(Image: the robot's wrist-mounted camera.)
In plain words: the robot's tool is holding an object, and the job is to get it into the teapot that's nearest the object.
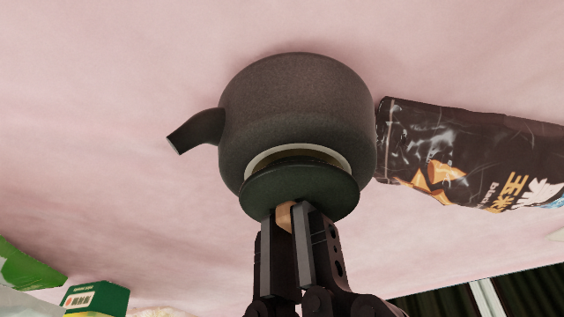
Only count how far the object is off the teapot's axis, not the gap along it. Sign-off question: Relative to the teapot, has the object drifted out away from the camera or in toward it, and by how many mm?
In toward the camera, 4 mm
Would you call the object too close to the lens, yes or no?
Yes
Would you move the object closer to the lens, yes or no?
No
